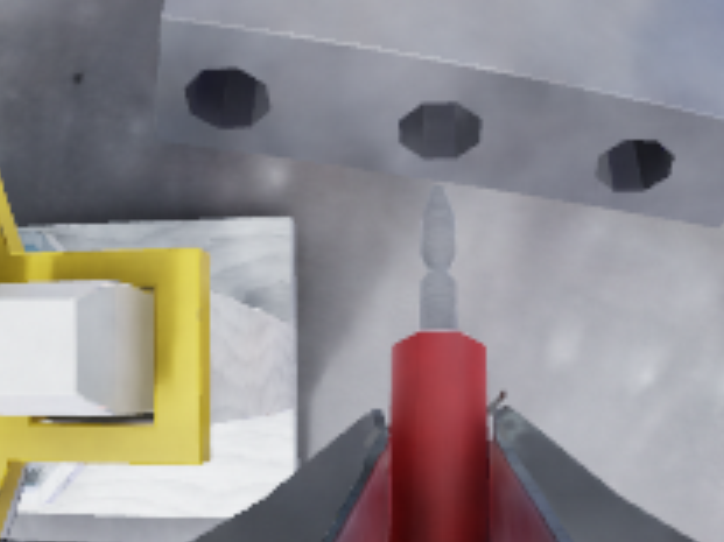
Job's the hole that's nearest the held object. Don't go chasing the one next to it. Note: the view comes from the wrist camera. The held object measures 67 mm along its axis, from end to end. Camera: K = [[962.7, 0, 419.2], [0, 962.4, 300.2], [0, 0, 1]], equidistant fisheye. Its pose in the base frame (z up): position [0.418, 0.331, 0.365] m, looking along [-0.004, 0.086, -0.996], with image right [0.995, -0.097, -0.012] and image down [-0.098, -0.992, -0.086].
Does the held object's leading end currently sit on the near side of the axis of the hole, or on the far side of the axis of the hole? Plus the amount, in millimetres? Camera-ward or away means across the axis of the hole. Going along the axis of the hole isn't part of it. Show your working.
Leading end at (437, 189), hole at (440, 131)
Gap along the axis ≈ 18.4 mm
Pushed straight in, it lands at (435, 113)
Its miss has a component of 18.8 px to the near side
Scale that way ≈ 3.77 px/mm
Offset = 18.8 / 3.77 = 5.0 mm
Answer: 5.0 mm to the near side
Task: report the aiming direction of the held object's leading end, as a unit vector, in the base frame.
[0.09, 0.88, -0.47]
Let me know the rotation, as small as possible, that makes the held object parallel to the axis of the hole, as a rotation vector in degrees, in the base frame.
[-1, 0, 1]
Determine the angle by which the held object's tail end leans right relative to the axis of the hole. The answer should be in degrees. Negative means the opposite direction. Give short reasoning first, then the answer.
Leading end at (437, 189)
50 mm back along its center line: (439, 461)
If it were straight, that would be at (444, 460)
The difference has a component of 5.6 px left
At about 7.04 px/mm, that's 5.6 / 7.04 = 0.8 mm
Its tail end leans asin(0.8 / 50) = 1° that way, so its leading end points right
Answer: -1
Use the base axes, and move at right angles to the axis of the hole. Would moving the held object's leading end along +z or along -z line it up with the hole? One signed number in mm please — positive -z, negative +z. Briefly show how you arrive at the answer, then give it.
Move right ≈ 0.7 mm, along [1.00, -0.07, 0.01]
Move to the far side ≈ 5.0 mm, along [-0.02, -0.48, -0.88]
z: 0.7 × 0.01 + 5.0 × -0.88 = -4.4 mm
Answer: 4.4
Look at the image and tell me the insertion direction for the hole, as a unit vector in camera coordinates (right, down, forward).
[-0.01, -0.83, 0.56]
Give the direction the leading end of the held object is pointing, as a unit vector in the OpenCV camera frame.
[0.01, -0.84, 0.55]
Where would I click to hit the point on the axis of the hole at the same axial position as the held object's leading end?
(442, 207)
